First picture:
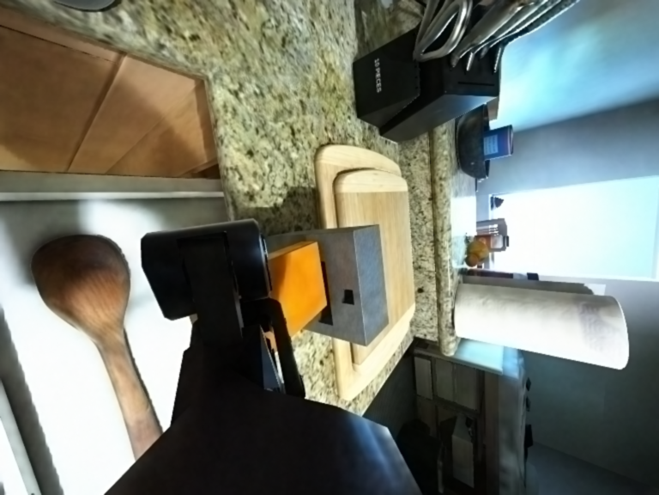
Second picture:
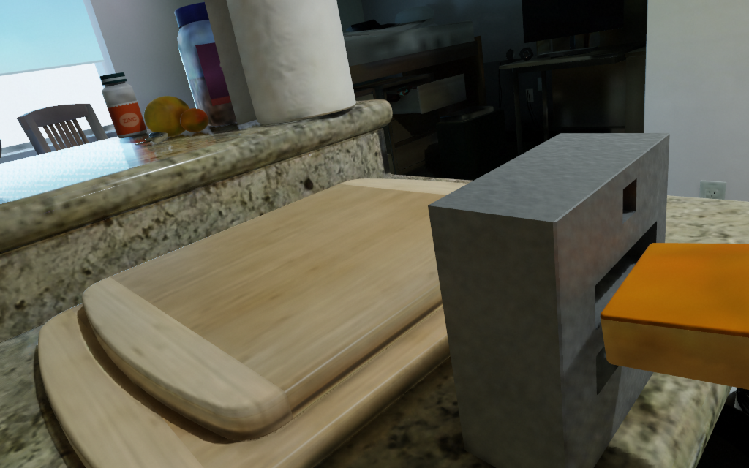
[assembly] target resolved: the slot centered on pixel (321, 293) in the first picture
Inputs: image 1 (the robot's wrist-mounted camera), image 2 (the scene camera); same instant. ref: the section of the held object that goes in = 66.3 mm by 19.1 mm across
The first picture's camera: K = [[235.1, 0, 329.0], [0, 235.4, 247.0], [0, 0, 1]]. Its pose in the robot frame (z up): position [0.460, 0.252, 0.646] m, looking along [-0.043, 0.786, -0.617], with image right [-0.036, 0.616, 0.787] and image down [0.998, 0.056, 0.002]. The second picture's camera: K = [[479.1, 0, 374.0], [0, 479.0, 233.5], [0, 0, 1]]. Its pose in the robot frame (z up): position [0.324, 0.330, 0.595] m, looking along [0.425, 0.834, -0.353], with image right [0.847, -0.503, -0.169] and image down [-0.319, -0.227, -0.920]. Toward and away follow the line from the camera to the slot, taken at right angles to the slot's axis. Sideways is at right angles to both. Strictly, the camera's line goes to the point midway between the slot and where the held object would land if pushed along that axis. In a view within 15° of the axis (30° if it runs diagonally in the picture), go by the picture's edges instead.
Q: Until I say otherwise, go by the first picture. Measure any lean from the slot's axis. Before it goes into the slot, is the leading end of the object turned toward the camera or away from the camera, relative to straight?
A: away
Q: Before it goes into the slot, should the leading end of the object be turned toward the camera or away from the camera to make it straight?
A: toward
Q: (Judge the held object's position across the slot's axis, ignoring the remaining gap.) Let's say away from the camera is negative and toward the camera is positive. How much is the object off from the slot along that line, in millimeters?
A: +11.4 mm
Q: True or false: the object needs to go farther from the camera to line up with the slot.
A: True
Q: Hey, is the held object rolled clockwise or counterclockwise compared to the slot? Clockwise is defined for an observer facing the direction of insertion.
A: Clockwise
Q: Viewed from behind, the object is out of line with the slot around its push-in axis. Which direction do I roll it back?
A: Counterclockwise
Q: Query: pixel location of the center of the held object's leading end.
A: (314, 273)
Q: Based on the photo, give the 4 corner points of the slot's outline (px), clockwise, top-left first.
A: (309, 261), (324, 261), (333, 325), (318, 322)
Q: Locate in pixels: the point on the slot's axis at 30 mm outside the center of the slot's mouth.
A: (301, 303)
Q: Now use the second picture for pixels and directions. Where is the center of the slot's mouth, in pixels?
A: (628, 271)
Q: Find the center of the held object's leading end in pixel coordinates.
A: (629, 296)
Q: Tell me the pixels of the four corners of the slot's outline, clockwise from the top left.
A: (657, 220), (655, 260), (595, 331), (594, 286)
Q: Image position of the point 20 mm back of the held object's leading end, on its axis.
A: (691, 301)
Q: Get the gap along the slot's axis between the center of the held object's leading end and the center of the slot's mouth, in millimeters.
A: 8.5
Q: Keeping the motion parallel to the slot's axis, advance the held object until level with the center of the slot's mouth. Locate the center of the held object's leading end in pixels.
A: (606, 291)
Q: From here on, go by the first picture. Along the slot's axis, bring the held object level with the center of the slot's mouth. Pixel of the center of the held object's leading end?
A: (320, 271)
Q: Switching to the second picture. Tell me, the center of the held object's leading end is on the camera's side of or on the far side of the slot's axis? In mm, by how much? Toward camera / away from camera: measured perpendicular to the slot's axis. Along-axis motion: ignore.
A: 21.4 mm to the camera's side
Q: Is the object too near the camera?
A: Yes
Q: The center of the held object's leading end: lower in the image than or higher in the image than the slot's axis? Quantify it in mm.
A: 9.8 mm lower
